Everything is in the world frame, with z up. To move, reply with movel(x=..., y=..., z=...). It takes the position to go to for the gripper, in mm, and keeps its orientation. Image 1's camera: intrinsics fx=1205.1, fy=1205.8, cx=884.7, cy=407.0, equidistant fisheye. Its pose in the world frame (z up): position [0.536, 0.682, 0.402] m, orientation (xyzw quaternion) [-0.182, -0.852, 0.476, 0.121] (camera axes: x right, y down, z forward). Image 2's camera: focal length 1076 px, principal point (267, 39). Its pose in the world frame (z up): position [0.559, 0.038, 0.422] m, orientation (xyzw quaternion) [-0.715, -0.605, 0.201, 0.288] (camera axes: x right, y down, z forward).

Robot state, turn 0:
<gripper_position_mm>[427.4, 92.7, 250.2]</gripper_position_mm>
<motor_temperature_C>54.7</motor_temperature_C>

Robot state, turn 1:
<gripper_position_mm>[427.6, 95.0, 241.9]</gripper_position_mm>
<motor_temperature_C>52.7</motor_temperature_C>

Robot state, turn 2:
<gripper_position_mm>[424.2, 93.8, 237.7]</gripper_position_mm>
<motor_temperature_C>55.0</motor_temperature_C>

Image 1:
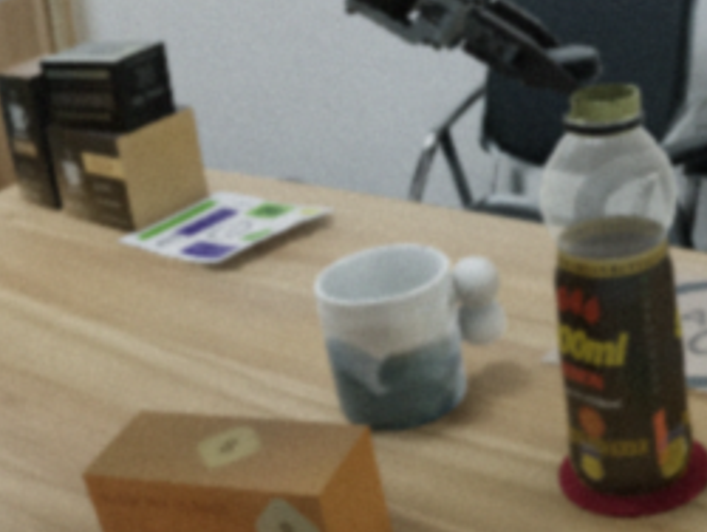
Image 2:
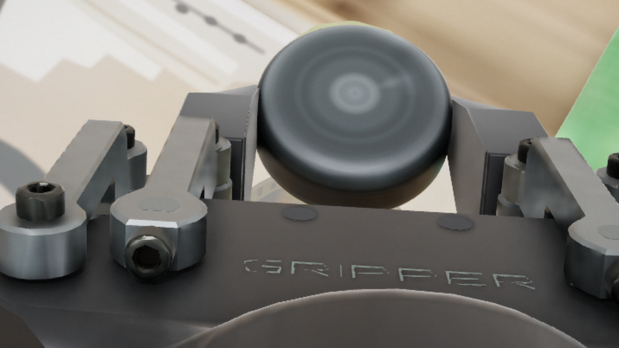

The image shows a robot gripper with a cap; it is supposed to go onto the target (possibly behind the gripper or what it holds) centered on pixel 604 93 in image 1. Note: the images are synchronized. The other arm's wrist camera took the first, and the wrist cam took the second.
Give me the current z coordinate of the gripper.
237.7

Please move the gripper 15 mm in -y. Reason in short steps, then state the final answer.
Now at [424.2, 93.8, 237.7]
Move by [0.0, -15.0, 0.0]
x: 424.2 + 0.0 = 424.2
y: 93.8 - 15.0 = 78.8
z: 237.7 + 0.0 = 237.7
Final answer: movel(x=424.2, y=78.8, z=237.7)

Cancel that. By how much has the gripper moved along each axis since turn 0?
[-3.2, 1.1, -12.5]

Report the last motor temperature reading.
55.0 C
